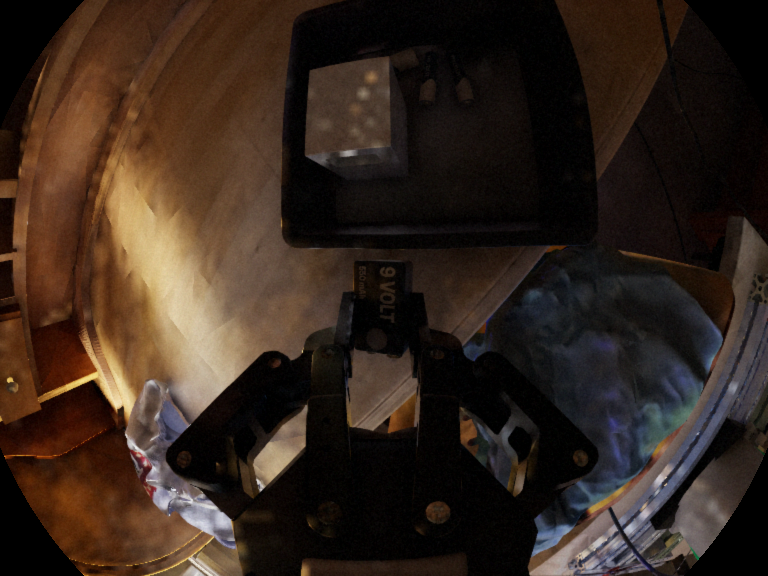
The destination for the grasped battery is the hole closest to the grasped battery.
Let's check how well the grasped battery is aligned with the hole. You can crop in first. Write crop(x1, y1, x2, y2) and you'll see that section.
crop(200, 40, 570, 410)
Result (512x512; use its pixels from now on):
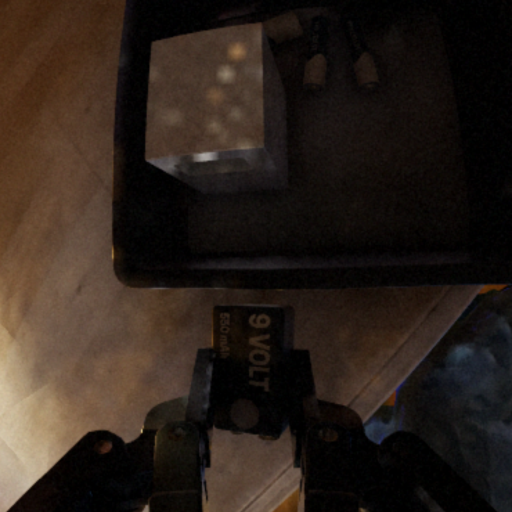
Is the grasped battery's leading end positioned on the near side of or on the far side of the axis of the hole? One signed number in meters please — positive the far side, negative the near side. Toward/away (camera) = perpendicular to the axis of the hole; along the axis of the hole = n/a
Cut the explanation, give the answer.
-0.011
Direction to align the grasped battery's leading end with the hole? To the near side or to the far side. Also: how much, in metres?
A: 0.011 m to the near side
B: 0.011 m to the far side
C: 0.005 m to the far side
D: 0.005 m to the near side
B
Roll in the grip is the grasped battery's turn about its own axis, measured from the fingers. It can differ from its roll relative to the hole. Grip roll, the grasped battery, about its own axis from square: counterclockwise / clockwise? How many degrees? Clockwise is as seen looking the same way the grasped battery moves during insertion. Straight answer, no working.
21° counterclockwise
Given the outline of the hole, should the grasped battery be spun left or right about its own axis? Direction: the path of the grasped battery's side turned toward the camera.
Right
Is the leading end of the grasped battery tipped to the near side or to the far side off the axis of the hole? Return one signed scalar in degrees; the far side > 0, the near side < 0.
1
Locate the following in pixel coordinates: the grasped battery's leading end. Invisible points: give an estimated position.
(254, 304)
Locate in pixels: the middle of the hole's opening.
(213, 167)
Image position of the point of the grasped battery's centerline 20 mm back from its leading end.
(253, 361)
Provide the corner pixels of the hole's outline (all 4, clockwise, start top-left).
(171, 165), (243, 157), (253, 170), (189, 176)
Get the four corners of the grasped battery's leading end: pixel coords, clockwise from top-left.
(210, 305), (230, 303), (295, 304), (282, 307)
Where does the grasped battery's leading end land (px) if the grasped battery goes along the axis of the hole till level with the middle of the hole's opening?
(252, 158)
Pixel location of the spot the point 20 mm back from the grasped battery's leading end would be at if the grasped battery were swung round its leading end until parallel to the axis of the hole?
(254, 361)
